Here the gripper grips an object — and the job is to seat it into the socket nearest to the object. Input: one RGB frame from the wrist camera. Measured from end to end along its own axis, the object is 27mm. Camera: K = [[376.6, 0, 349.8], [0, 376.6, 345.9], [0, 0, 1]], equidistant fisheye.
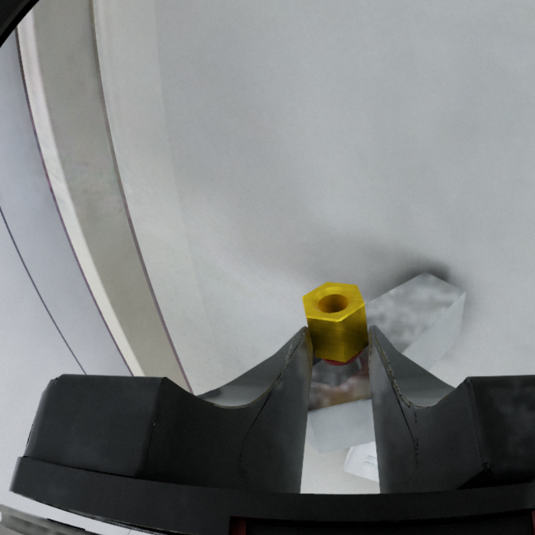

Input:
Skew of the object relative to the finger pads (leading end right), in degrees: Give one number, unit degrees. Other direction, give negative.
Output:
5
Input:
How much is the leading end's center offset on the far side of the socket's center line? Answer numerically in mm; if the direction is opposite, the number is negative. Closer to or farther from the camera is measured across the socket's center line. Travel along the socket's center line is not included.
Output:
3.3
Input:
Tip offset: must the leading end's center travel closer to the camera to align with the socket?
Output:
Yes
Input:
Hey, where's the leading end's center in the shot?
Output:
(340, 350)
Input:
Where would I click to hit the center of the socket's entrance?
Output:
(330, 361)
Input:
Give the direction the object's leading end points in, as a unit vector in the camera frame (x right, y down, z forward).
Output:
[0.10, 0.70, 0.71]
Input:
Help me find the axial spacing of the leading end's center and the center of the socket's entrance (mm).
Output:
2.8
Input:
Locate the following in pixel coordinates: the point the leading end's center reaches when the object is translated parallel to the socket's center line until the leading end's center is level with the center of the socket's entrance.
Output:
(341, 354)
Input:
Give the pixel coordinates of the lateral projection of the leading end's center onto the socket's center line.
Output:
(330, 357)
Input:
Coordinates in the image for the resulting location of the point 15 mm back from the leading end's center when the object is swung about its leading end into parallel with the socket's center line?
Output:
(336, 323)
